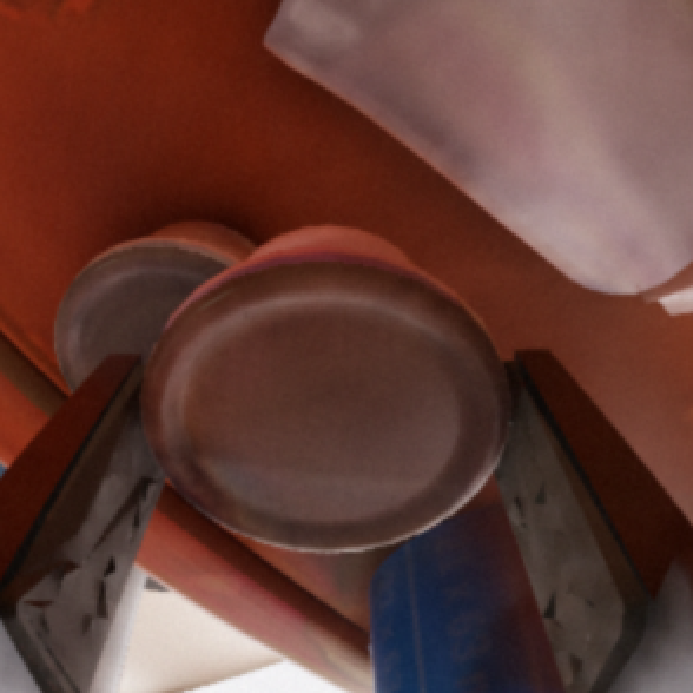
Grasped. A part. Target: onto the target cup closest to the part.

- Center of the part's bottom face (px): (328, 321)
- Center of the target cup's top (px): (169, 368)
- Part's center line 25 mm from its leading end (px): (325, 436)
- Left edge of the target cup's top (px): (51, 336)
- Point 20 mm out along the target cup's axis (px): (135, 456)
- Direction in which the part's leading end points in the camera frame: [-0.04, -0.54, 0.84]
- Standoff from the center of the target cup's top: 1 mm
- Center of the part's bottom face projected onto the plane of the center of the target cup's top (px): (329, 316)
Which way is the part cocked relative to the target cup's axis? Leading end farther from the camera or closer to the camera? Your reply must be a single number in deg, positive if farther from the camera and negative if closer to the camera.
1
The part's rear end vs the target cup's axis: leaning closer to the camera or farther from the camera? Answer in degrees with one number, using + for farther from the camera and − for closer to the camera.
-1
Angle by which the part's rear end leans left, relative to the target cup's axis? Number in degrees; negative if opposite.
0
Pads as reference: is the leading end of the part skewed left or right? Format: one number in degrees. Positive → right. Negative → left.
0
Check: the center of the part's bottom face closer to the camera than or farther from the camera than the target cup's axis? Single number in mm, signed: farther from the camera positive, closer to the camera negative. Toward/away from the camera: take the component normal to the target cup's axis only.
-16
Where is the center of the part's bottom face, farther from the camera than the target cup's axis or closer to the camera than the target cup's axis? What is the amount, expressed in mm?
Closer, 16 mm
